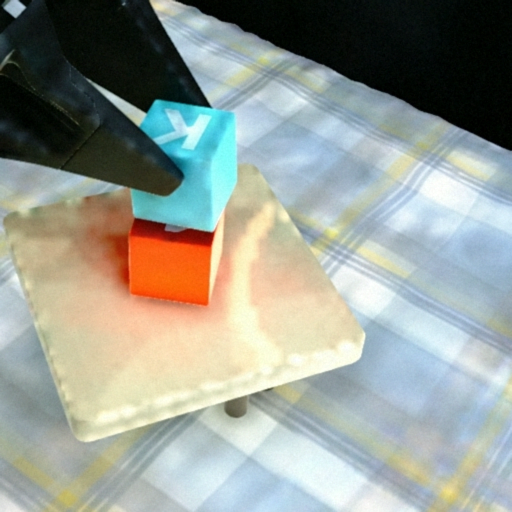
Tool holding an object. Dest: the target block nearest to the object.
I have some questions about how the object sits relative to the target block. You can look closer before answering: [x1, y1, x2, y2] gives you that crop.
[100, 100, 310, 310]
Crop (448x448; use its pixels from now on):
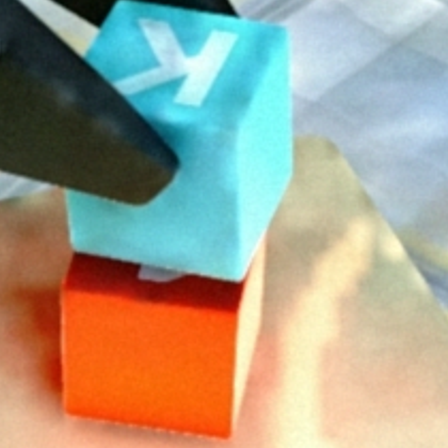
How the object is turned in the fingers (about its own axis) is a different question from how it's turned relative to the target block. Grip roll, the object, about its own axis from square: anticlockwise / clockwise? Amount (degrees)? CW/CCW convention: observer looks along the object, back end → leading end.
anticlockwise, 2°
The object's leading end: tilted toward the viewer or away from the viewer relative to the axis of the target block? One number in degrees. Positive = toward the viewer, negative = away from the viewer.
1
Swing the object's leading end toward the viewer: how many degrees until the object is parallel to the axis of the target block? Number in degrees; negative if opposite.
-1
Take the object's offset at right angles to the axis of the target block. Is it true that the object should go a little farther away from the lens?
No
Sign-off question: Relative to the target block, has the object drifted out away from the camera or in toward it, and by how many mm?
Out away from the camera, 3.0 mm
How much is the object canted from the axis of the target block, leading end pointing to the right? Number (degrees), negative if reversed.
4
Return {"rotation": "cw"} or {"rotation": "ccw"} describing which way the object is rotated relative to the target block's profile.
{"rotation": "cw"}
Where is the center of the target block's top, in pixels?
(166, 241)
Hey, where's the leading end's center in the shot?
(184, 212)
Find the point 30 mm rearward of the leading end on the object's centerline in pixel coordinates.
(174, 64)
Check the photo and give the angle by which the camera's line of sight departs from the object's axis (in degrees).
50°
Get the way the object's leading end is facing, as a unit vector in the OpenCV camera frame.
[0.00, 0.73, 0.69]
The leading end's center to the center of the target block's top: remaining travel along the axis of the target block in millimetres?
4.0 mm
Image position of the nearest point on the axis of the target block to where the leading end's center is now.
(167, 223)
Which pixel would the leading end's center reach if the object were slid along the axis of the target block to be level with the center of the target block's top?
(183, 230)
